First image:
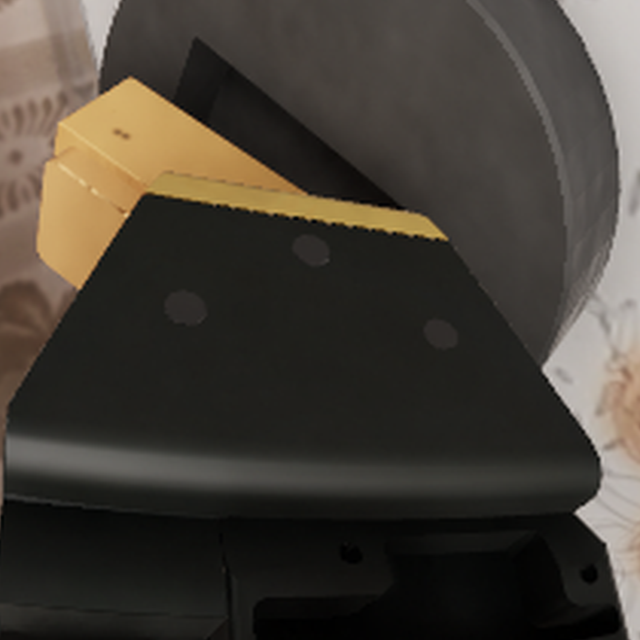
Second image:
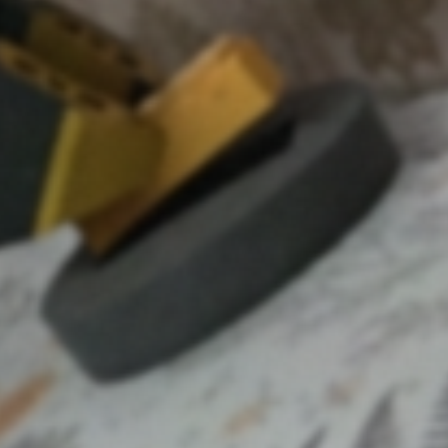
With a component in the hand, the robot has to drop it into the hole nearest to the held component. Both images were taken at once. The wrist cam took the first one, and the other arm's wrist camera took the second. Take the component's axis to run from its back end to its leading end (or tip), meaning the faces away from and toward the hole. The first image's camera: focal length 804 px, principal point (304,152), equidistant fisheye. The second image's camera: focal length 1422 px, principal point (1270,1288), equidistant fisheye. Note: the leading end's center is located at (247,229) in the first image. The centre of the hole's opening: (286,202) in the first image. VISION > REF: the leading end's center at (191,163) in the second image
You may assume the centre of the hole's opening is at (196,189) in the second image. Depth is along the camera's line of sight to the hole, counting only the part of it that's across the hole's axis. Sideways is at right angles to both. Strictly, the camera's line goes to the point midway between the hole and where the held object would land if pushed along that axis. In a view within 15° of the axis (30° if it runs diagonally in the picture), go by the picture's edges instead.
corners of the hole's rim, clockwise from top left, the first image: (195,35), (461,256), (379,369), (153,160)
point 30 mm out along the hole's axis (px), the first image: (172,266)
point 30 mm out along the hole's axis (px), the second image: (149,114)
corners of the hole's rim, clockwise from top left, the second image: (110,230), (298,113), (291,148), (94,273)
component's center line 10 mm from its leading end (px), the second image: (171,141)
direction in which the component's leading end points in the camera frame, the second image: [0.22, 0.26, 0.94]
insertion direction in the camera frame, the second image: [0.02, 0.27, 0.96]
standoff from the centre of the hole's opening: 7.3 mm
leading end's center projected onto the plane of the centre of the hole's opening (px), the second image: (202,181)
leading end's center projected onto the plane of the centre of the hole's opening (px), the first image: (272,215)

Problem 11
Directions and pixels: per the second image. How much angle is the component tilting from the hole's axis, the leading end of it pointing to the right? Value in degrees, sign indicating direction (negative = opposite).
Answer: +8.8

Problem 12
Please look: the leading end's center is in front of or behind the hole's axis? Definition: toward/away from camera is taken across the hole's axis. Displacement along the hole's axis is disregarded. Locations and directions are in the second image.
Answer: behind

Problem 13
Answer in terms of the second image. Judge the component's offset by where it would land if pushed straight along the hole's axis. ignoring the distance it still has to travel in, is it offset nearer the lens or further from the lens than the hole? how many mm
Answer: further from the lens, 4.3 mm

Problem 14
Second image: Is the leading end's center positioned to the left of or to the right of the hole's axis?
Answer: right

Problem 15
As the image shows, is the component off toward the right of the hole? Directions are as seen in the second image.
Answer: Yes
